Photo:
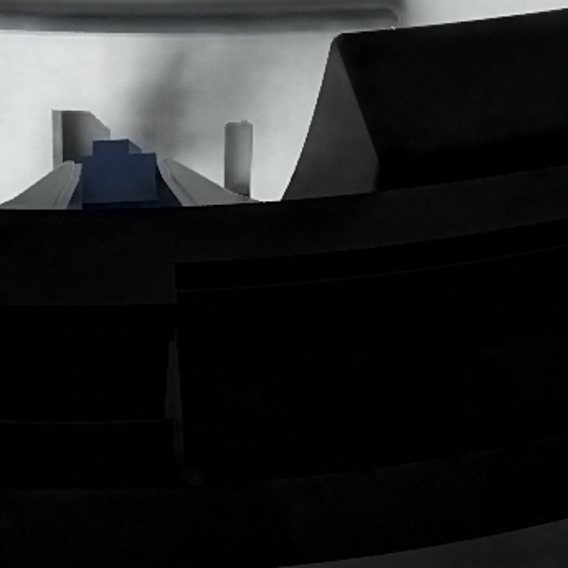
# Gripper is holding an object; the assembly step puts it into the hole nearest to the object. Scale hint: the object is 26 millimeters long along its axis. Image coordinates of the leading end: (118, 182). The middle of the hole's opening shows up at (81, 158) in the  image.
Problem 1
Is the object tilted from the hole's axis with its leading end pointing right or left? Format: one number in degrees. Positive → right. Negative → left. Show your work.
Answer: Leading end at (118, 182)
10 mm back along its center line: (120, 210)
If it were straight, that would be at (113, 209)
The difference has a component of 6.4 px right
At about 6.32 px/mm, that's 6.4 / 6.32 = 1.0 mm
Its back end leans asin(1.0 / 10) = 6° that way, so its leading end points left
So: -6
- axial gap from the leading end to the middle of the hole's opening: 8.4 mm
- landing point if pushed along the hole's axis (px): (123, 161)
